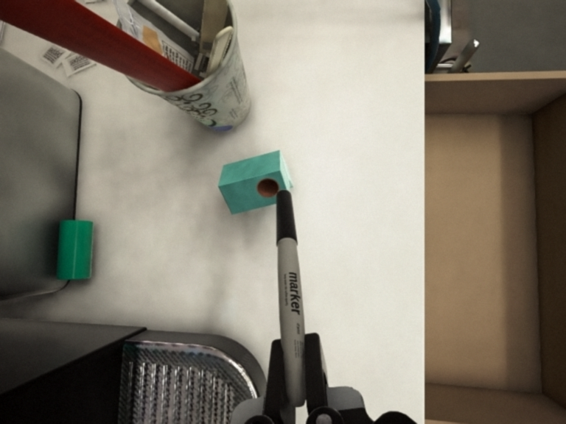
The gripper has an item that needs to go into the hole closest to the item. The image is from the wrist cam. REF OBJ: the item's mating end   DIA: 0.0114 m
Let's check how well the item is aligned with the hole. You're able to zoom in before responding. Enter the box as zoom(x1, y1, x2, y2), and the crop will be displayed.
zoom(250, 130, 350, 230)
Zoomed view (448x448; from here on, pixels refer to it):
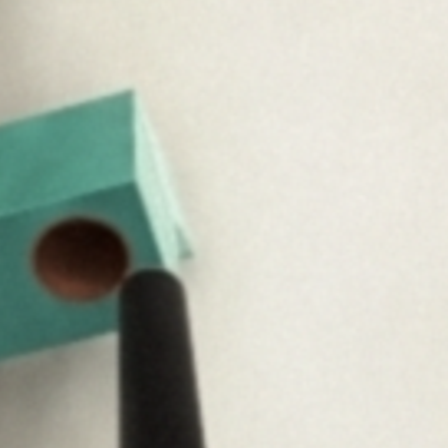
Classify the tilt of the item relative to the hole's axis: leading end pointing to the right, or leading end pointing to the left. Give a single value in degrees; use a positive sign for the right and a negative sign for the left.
-1
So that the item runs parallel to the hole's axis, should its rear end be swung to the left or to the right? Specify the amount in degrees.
left, 1°
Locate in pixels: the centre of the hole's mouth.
(81, 260)
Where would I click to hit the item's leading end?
(151, 287)
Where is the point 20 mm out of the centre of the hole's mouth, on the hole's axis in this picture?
(79, 328)
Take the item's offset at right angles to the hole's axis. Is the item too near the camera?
Yes
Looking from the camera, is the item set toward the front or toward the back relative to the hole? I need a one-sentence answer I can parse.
It is set toward the front.
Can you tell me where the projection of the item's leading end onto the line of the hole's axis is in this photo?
(79, 317)
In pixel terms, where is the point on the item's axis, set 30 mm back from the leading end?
(159, 408)
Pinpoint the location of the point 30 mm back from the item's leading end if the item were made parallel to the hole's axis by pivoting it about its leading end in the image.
(156, 406)
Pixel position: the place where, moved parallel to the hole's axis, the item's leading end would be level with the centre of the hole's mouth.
(149, 231)
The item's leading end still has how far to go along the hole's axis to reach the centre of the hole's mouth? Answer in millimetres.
16.8 mm
